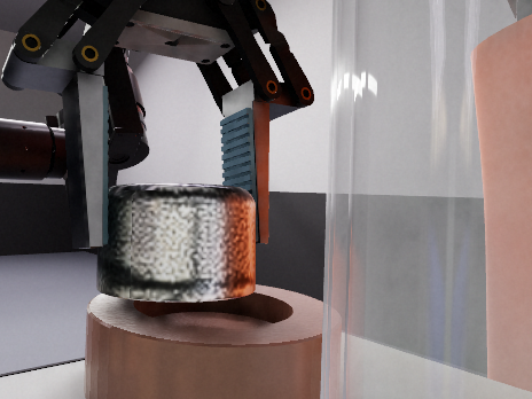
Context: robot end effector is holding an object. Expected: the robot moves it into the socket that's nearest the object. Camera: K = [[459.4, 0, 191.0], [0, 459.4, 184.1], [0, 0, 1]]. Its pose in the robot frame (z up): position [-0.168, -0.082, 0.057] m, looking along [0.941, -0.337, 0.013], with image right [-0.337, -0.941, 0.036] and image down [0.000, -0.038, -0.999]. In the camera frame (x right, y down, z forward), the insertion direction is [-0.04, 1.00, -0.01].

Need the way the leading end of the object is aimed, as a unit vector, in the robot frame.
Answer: [-0.06, 0.00, -1.00]
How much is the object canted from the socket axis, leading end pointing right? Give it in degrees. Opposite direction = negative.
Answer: 1
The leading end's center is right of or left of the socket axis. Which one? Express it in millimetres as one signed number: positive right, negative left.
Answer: -15.2
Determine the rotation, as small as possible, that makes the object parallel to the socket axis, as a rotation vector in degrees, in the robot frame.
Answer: [0, -4, 0]
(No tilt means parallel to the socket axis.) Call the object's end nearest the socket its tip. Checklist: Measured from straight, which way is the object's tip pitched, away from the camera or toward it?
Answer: The tip is pitched 3° toward the camera.
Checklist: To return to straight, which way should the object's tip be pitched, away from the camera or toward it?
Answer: The tip should be pitched 3° away from the camera.
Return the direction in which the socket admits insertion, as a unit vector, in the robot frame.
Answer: [0.00, 0.00, -1.00]
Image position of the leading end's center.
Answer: (176, 288)
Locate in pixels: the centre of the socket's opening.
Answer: (212, 304)
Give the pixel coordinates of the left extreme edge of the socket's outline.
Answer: (134, 300)
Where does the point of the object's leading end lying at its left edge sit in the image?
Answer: (97, 286)
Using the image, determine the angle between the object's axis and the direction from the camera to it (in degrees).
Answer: 81°
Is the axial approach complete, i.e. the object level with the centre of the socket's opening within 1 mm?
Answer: no
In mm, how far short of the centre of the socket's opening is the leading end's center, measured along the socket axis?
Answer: 6.2 mm
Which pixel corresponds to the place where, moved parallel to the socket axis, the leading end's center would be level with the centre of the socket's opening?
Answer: (175, 303)
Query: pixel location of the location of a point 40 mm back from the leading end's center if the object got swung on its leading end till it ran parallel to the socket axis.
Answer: (179, 190)
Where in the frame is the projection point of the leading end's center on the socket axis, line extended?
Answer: (213, 288)
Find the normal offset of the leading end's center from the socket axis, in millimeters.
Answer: 15.2 mm
